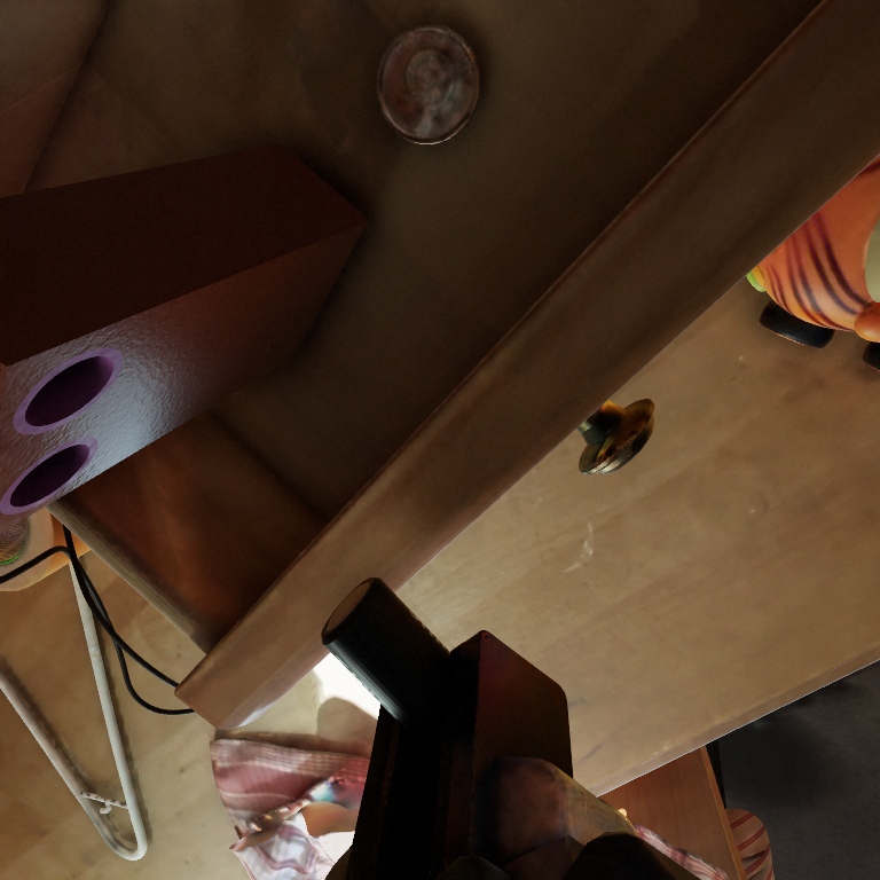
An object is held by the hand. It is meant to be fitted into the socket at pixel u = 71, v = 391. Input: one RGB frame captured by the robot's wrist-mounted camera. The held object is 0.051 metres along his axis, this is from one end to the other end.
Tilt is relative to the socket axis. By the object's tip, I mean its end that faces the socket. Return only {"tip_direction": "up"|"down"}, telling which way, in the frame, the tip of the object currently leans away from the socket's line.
{"tip_direction": "up"}
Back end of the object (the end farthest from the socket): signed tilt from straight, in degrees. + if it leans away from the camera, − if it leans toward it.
11°
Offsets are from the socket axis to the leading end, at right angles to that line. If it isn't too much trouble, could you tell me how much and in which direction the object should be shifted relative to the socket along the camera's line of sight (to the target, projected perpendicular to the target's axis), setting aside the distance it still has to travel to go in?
7 mm toward the camera
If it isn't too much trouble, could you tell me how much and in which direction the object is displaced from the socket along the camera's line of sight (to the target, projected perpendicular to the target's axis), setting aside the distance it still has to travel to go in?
7 mm away from the camera
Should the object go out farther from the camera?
No
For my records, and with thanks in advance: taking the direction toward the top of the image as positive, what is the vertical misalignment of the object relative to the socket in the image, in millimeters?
+4 mm
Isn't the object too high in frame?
Yes
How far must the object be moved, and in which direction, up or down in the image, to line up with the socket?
4 mm down
